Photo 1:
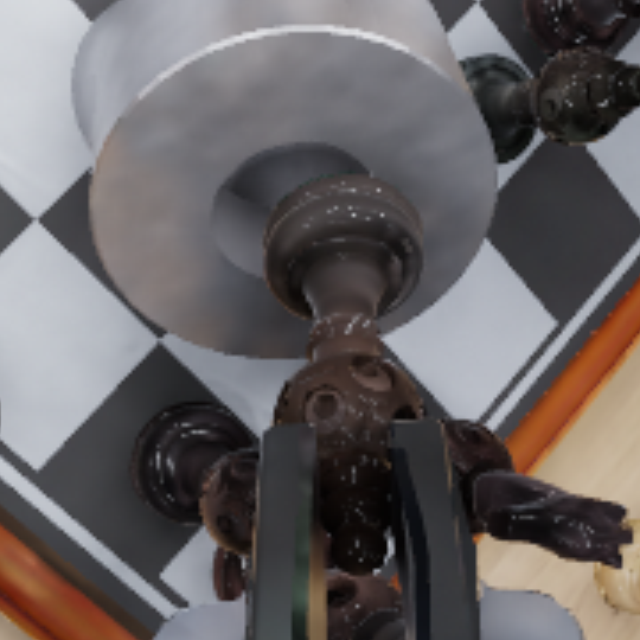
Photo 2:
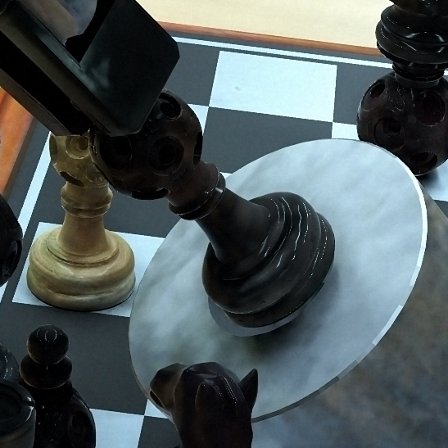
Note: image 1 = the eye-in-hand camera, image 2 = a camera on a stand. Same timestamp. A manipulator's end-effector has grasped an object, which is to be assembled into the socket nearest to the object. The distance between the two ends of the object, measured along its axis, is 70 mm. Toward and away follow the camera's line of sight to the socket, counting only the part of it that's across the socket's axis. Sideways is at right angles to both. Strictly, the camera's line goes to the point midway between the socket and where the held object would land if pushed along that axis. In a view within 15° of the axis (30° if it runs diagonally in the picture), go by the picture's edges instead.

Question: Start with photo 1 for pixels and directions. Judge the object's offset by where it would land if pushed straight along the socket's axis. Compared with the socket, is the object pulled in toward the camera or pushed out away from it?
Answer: Pushed out
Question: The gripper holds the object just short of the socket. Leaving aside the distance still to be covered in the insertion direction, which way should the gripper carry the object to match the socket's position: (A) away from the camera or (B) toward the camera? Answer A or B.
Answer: B
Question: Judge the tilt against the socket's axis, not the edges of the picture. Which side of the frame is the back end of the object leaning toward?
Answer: Left
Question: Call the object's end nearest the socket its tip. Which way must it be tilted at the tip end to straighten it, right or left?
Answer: left
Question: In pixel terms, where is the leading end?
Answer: (343, 236)
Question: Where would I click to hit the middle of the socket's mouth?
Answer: (297, 215)
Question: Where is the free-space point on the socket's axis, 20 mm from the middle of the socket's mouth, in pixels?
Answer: (309, 287)
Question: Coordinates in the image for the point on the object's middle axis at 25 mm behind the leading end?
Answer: (348, 333)
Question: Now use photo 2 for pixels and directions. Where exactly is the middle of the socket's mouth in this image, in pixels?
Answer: (270, 274)
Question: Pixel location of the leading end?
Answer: (280, 271)
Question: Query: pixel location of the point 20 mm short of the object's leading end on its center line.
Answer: (222, 215)
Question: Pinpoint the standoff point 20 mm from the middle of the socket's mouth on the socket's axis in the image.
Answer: (221, 219)
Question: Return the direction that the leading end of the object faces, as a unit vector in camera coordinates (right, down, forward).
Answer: [0.59, 0.61, 0.54]
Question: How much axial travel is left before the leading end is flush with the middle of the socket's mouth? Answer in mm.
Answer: 5 mm
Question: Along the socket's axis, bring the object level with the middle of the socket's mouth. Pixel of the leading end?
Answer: (293, 285)
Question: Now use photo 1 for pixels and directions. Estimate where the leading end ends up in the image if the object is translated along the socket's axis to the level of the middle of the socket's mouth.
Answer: (339, 218)
